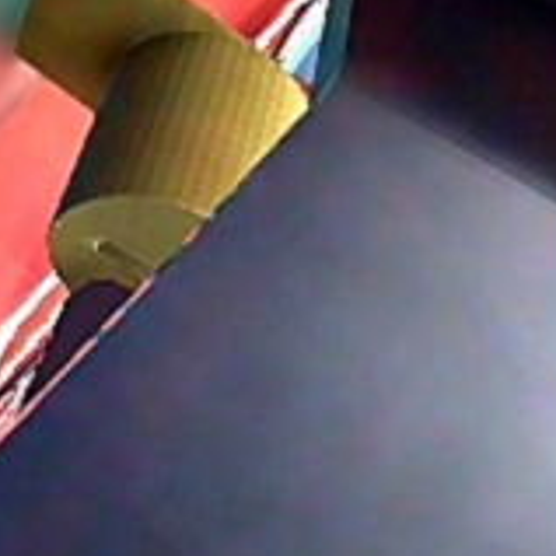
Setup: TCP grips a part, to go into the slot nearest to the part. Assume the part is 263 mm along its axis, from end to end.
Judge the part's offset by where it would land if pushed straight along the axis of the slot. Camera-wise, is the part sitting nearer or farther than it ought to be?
farther
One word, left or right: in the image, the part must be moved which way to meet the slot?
right
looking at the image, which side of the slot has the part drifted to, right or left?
left
